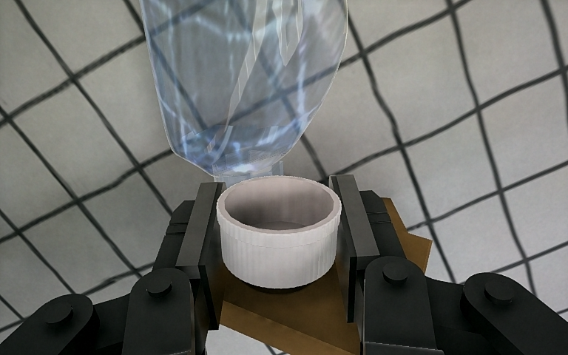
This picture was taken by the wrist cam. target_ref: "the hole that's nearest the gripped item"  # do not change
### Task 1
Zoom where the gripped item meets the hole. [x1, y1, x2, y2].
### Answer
[130, 85, 400, 355]
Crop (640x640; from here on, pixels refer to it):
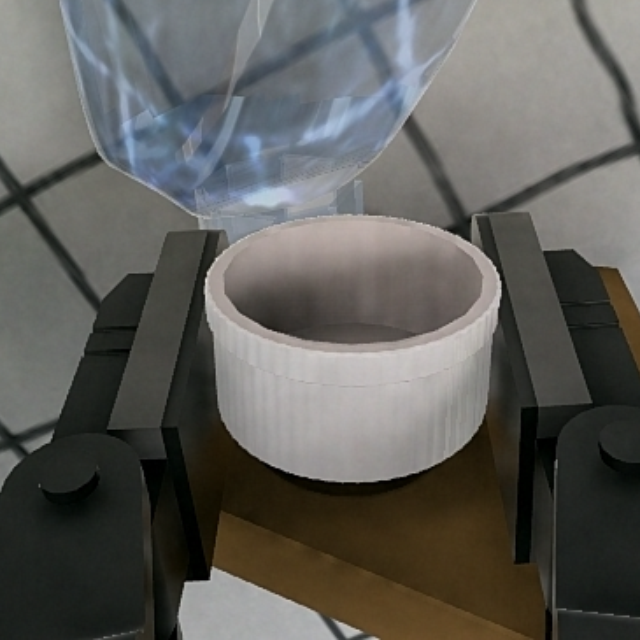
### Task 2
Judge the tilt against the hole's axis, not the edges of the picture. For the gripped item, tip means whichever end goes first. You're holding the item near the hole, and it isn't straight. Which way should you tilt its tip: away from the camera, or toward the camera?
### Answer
away
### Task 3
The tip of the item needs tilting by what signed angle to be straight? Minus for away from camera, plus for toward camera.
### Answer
-14°
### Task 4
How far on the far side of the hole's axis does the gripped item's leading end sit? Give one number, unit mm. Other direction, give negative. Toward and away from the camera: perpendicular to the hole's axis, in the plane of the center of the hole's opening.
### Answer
-19.2
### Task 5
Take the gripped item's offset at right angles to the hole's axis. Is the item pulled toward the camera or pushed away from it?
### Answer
pulled
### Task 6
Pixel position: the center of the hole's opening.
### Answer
[350, 404]
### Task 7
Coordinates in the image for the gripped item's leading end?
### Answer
[352, 400]
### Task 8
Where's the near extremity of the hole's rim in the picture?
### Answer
[350, 496]
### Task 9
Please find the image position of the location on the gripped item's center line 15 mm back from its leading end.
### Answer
[353, 286]
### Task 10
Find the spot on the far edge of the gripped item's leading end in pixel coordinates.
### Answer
[353, 330]
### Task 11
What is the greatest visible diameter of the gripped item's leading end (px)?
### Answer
267 px
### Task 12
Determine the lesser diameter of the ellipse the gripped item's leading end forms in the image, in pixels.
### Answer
158 px
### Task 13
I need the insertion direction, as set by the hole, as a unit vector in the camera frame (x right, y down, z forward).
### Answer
[-0.01, 0.78, 0.62]
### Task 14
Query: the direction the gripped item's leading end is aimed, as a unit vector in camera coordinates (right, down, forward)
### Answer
[-0.01, 0.91, 0.42]
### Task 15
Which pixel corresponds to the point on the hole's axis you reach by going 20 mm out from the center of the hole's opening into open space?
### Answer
[351, 304]
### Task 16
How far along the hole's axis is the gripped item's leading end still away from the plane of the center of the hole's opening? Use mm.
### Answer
23.0 mm
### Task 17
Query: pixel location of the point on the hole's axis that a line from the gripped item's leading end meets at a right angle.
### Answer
[351, 288]
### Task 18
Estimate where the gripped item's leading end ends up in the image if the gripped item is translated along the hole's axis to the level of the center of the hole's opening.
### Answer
[352, 517]
